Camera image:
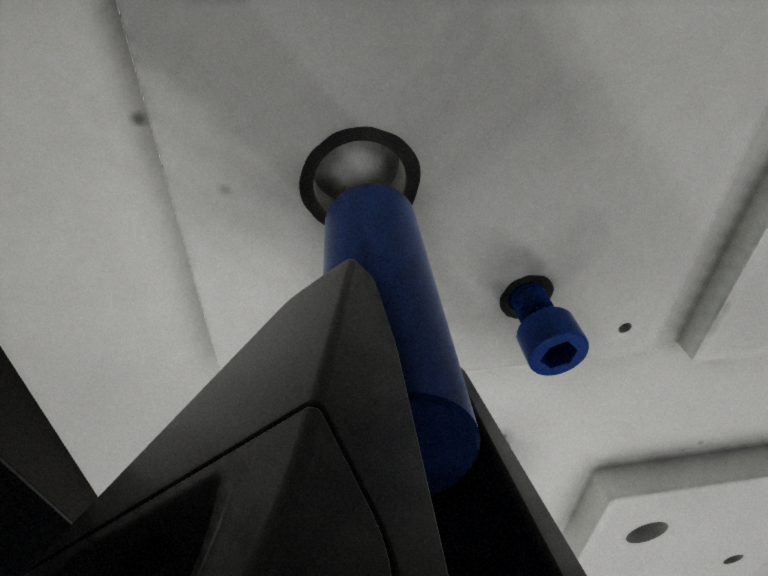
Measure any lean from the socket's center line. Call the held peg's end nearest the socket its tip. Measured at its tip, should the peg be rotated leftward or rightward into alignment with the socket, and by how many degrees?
Leftward, 3°
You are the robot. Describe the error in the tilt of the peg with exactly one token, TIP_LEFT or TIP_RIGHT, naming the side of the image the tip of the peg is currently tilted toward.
TIP_RIGHT
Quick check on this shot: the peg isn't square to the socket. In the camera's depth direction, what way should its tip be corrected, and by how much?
Toward the camera, 7°
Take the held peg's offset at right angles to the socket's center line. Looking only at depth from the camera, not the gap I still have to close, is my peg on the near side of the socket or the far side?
It's on the far side.
